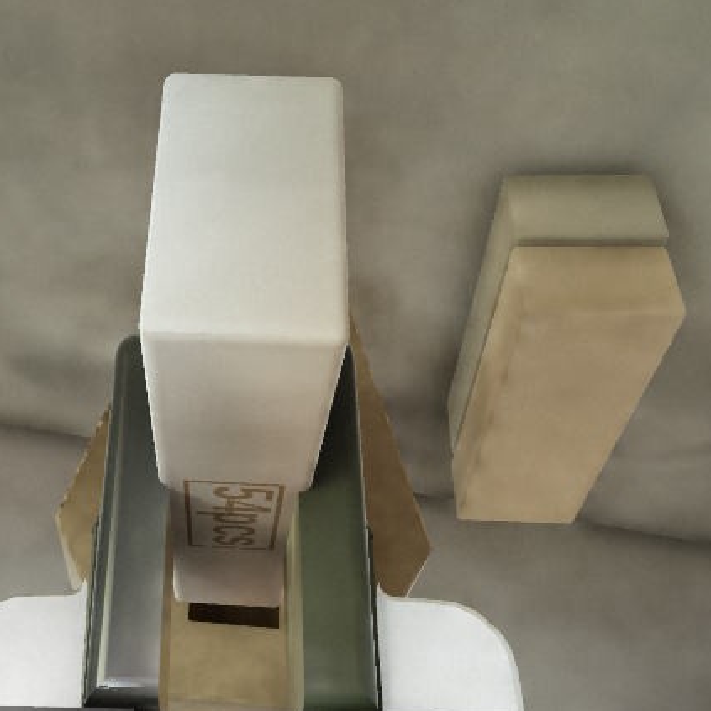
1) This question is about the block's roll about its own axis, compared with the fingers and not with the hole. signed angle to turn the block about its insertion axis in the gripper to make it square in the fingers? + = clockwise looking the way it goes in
-2°

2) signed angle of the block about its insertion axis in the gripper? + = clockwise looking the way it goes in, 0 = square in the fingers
+2°

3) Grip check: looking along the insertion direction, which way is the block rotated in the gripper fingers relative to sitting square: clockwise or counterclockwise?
Clockwise

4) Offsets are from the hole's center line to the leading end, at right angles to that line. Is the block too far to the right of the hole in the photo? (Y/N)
N

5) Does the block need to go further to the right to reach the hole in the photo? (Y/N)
Y

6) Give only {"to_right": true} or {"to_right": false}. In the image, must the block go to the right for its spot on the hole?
{"to_right": true}

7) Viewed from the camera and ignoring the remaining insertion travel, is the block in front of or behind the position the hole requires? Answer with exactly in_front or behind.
in_front

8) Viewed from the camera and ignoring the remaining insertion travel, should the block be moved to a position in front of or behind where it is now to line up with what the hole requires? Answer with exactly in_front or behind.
behind

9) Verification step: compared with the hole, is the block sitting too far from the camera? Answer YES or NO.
NO

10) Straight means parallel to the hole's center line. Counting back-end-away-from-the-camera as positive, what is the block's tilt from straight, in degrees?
-8 degrees

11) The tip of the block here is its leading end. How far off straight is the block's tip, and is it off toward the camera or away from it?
8°, away from the camera

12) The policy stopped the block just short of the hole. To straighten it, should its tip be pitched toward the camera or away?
Its tip should be pitched toward the camera.
